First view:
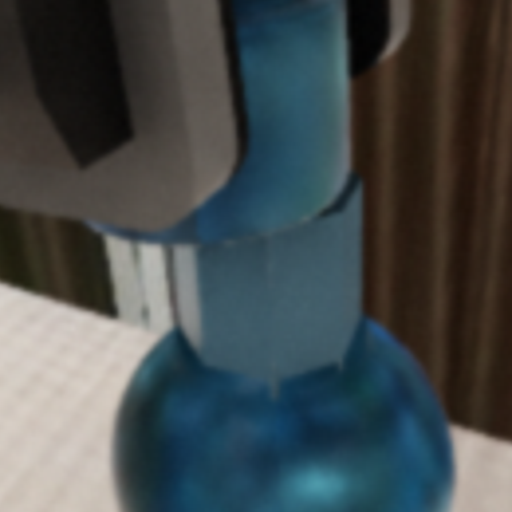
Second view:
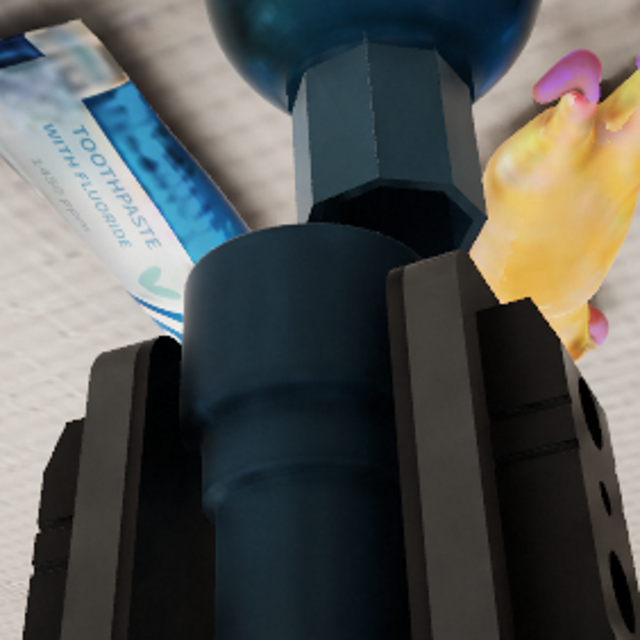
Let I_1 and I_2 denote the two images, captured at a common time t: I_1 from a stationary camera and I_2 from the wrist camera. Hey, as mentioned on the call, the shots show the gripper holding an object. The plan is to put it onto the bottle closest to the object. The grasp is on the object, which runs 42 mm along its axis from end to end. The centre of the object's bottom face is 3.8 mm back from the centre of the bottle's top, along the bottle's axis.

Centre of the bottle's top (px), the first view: [262, 180]

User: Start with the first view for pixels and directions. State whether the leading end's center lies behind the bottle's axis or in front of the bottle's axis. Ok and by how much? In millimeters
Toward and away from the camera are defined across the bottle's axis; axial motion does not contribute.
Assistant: 7.4 mm in front

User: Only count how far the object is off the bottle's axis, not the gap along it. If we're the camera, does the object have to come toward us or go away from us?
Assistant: away from us
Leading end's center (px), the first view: [206, 183]
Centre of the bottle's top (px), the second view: [391, 232]

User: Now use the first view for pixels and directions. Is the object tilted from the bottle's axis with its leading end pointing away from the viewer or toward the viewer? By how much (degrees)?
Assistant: 1 degree toward

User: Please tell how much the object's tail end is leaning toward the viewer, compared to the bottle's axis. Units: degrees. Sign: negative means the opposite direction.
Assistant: -1
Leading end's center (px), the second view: [308, 285]
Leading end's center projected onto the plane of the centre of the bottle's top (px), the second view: [307, 253]
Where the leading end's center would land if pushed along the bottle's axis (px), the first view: [209, 220]
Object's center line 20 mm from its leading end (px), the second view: [320, 470]
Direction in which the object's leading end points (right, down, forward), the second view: [-0.06, -0.83, 0.56]
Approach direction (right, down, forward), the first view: [0.10, 0.91, 0.41]
